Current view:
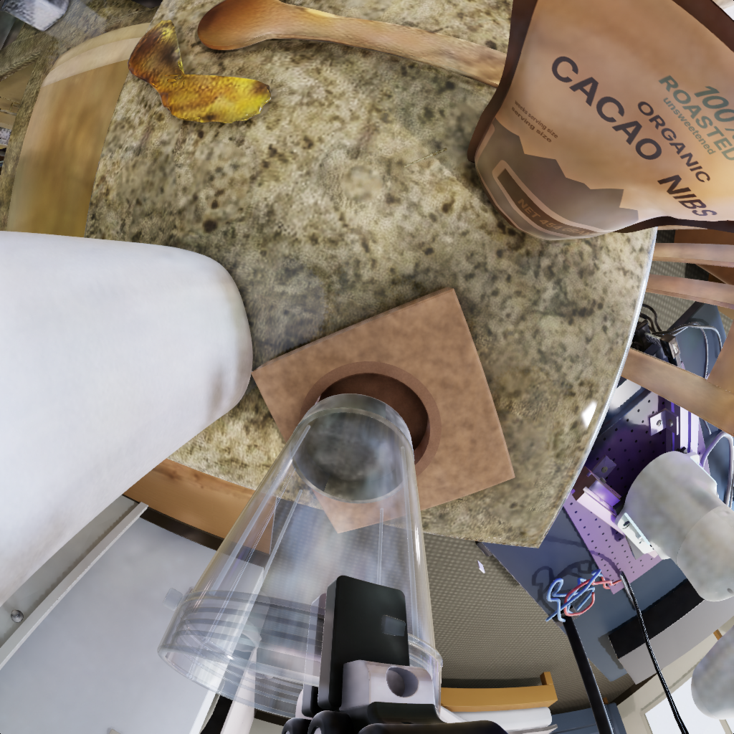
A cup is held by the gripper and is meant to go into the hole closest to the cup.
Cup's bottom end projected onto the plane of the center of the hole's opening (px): (356, 433)
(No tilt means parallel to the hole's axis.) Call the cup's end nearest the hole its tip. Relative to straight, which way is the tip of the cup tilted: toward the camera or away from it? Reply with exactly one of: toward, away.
toward
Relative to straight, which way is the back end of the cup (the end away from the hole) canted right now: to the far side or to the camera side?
Far side
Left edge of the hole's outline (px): (310, 417)
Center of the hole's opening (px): (369, 431)
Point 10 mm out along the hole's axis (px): (368, 438)
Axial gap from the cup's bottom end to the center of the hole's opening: 9.6 mm
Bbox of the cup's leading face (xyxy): [302, 392, 410, 479]
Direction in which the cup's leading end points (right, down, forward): [0.11, -0.43, 0.89]
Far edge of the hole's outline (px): (357, 480)
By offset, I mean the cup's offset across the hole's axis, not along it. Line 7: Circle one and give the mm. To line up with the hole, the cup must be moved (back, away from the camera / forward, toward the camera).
Forward, toward the camera, 3.4 mm
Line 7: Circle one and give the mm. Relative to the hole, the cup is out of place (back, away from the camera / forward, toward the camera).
Back, away from the camera, 3.4 mm
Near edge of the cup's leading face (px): (365, 394)
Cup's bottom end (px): (355, 439)
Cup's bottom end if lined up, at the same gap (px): (368, 437)
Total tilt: 11°
